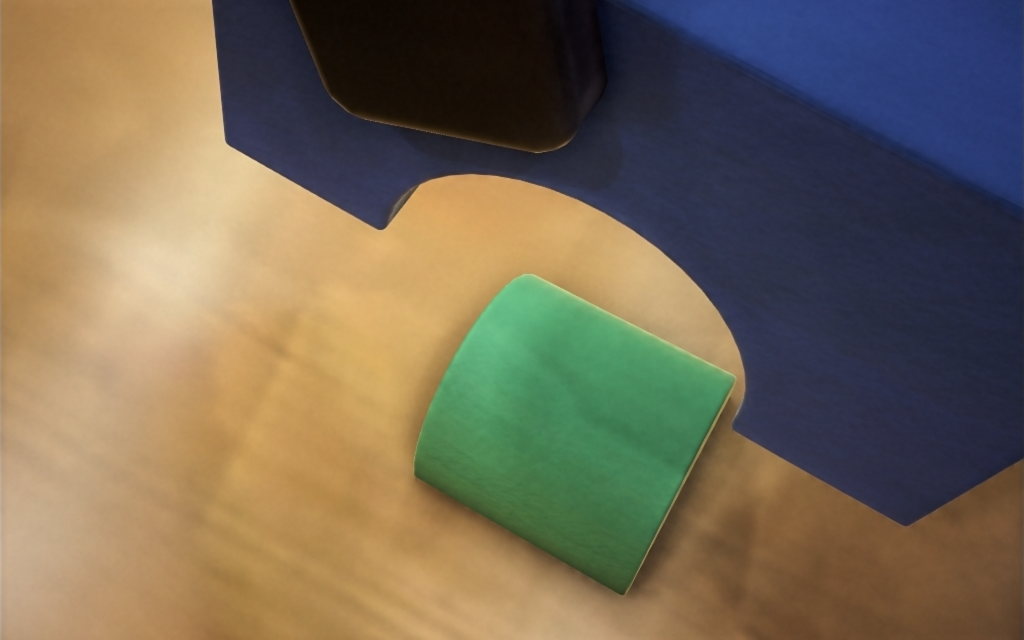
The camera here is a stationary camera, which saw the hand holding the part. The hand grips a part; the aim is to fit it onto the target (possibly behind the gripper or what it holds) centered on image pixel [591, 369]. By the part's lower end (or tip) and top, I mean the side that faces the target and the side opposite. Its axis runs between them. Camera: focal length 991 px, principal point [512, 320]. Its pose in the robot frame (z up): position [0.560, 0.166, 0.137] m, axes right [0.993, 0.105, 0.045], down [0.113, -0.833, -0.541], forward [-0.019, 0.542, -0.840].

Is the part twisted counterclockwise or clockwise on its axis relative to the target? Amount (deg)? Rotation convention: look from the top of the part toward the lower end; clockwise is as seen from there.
counterclockwise, 2°
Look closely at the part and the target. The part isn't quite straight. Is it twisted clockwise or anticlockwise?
anticlockwise
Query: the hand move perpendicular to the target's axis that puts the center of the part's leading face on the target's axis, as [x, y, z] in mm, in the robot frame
[0.2, 1.9, 0.0]
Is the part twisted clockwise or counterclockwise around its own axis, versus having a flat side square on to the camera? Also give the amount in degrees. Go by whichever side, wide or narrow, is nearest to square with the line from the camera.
clockwise, 4°
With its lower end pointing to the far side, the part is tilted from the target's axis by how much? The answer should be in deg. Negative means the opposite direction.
1
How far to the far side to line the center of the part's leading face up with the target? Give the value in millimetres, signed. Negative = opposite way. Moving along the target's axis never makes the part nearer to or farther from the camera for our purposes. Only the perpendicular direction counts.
2
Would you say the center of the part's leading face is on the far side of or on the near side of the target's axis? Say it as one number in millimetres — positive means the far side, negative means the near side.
-2
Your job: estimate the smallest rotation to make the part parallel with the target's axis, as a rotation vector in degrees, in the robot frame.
[-2, -8, 0]
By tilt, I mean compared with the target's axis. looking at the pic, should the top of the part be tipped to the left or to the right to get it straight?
left
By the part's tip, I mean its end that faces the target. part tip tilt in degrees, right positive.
-9
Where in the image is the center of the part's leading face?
[628, 204]
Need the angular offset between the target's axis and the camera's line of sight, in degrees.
31°
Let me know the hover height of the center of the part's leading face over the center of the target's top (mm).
38 mm
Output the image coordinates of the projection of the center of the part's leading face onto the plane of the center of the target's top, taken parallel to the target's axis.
[589, 380]
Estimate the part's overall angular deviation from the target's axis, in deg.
9°
